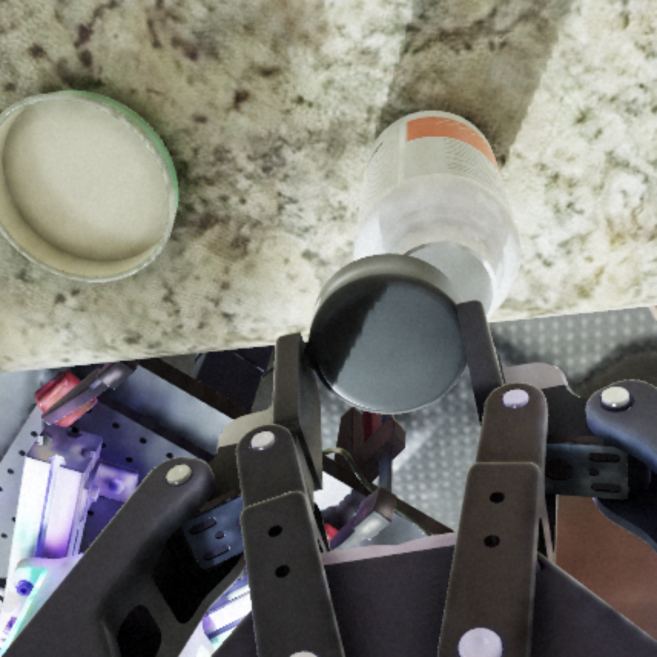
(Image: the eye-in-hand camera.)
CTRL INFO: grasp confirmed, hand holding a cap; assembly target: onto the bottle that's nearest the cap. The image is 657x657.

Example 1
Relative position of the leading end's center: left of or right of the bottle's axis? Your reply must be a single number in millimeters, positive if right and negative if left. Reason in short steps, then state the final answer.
Leading end at [389, 323], bottle at [439, 294]
Gap along the axis ≈ 13.7 mm
Pushed straight on, it lands at [390, 299]
Its miss has a component of 49.8 px left
Scale that way ≈ 3.63 px/mm
Offset = 49.8 / 3.63 = 13.7 mm
So: -13.7
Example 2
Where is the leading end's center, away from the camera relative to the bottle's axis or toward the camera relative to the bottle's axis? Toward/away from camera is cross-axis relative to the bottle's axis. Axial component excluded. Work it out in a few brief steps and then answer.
Leading end at [389, 323], bottle at [439, 294]
Gap along the axis ≈ 13.7 mm
Pushed straight on, it lands at [390, 299]
Its miss has a component of 3.3 px away from the camera
Scale that way ≈ 3.24 px/mm
Offset = 3.3 / 3.24 = 1.0 mm
So: away
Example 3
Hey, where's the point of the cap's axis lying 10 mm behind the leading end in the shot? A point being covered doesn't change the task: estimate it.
[389, 342]
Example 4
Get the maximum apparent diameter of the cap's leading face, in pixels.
154
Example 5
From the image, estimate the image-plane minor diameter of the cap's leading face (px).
134
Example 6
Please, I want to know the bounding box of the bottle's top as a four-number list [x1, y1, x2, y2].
[383, 241, 497, 343]
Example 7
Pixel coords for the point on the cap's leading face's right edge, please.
[466, 320]
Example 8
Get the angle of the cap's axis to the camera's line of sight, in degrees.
29
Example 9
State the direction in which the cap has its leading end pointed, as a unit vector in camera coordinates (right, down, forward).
[0.03, -0.51, 0.86]
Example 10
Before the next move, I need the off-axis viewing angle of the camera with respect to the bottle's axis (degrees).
27
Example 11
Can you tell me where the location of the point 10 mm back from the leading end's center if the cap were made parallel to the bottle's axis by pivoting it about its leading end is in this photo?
[388, 342]
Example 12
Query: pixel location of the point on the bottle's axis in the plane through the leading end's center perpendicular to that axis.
[441, 318]
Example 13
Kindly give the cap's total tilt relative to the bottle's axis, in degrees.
1
